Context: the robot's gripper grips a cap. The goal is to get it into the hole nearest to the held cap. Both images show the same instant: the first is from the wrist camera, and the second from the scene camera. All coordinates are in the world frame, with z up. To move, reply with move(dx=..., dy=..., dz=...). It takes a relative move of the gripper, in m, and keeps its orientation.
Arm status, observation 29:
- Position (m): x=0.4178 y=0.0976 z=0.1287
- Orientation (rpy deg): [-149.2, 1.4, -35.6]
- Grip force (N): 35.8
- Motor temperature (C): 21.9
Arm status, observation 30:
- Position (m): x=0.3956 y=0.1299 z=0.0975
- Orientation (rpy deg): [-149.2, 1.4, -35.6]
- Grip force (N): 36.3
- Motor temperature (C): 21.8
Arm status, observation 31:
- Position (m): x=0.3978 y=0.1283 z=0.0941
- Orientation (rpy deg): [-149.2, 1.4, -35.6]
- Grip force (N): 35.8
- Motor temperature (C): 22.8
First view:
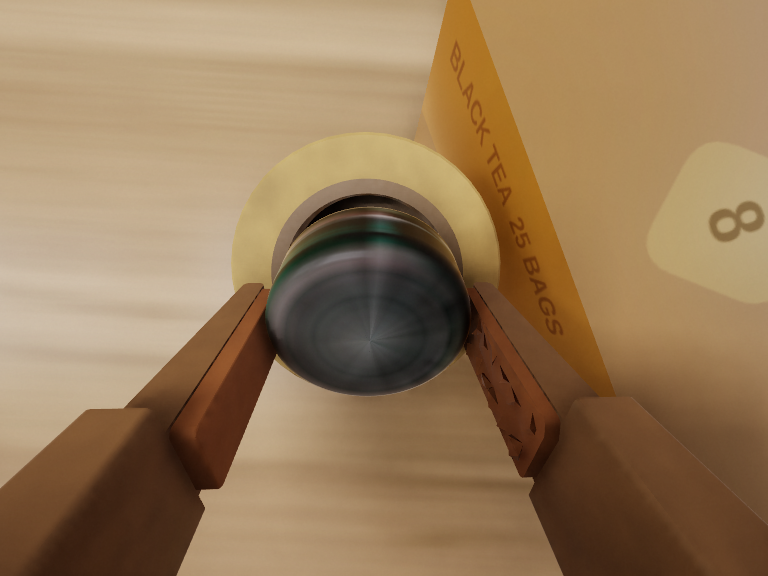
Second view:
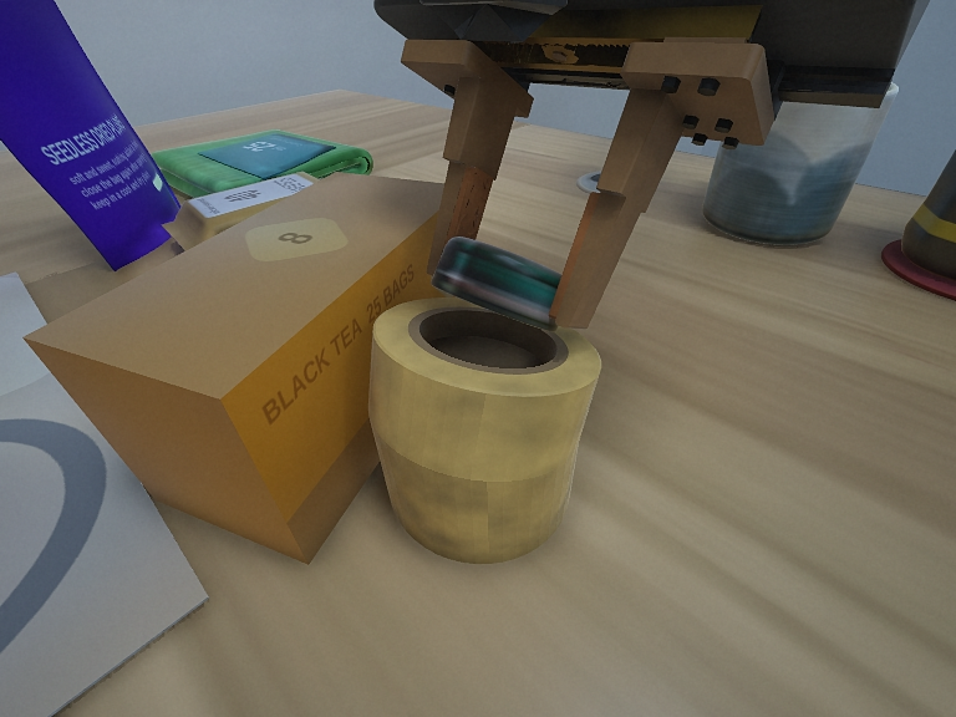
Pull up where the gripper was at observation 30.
x=0.3956 y=0.1299 z=0.0975
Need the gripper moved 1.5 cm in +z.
move(dx=0.0000, dy=0.0000, dz=0.0150)
